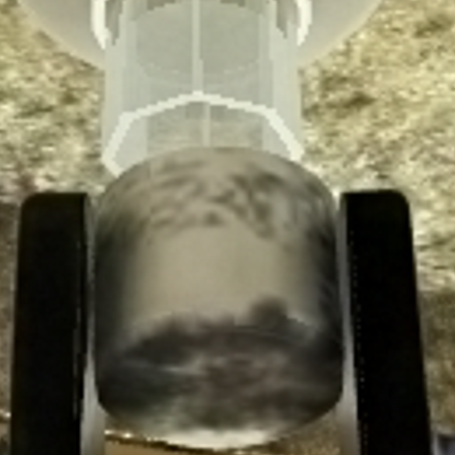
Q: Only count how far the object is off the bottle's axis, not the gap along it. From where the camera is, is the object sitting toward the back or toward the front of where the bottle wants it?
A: back
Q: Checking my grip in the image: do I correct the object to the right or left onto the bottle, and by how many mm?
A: Left, 1.6 mm
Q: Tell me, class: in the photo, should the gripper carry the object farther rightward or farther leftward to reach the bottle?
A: It should carry it farther leftward.
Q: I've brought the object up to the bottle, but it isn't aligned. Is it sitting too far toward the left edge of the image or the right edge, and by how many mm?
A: The right edge, 1.6 mm
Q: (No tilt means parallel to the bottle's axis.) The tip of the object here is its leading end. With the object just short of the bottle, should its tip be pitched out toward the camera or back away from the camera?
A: Out toward the camera
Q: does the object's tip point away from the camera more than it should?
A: yes
